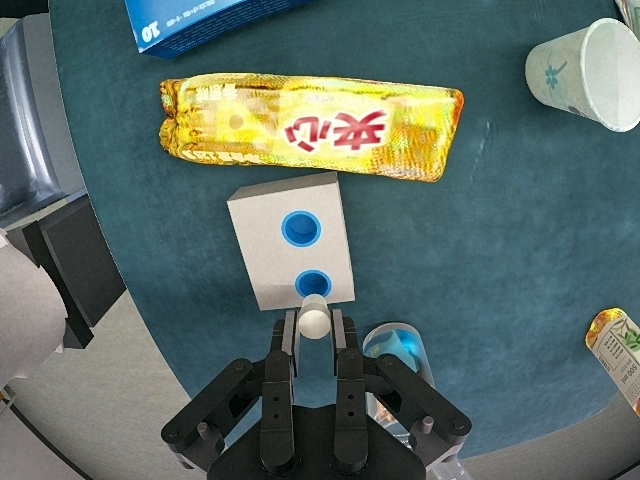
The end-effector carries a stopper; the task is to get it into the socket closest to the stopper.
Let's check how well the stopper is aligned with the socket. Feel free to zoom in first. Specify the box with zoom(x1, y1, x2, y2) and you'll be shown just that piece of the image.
zoom(250, 240, 360, 350)
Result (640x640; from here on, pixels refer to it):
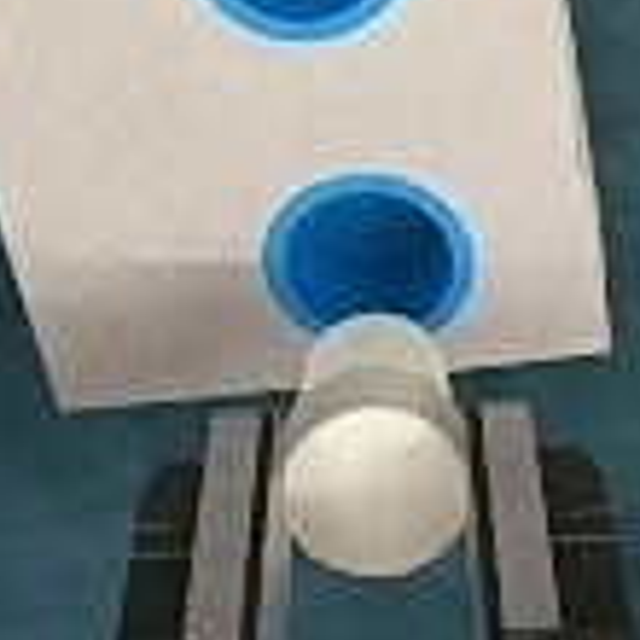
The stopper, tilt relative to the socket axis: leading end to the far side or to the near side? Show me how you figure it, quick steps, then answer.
If it were straight, the stopper would be seen about 37° from end-on
It's seen about 26° from end-on
Its rear end leans 37 - 26 = 11° to the near side, so its leading end points to the far side
Answer: Far side
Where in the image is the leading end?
[375, 373]
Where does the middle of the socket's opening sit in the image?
[368, 264]
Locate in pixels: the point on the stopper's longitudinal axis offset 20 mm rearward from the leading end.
[375, 452]
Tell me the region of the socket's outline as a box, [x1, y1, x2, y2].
[283, 191, 453, 333]
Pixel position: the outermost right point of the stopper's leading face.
[444, 379]
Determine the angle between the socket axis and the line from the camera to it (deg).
34
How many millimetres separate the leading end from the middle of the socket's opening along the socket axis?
26.3 mm
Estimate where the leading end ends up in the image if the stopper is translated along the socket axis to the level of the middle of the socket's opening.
[386, 253]
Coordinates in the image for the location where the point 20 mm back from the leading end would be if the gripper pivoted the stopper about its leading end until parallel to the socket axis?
[365, 480]
